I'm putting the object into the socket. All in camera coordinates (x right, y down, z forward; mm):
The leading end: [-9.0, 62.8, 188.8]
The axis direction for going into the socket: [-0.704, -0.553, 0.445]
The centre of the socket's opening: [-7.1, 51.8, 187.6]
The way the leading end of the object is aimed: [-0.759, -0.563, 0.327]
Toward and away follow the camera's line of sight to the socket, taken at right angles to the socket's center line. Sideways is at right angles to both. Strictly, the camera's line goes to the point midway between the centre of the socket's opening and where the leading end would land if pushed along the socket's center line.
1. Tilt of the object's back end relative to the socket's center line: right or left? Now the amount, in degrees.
3 degrees right
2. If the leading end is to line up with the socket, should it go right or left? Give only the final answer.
right
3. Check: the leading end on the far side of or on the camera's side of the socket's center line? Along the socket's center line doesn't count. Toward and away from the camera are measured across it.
far side
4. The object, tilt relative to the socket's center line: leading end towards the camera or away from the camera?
towards
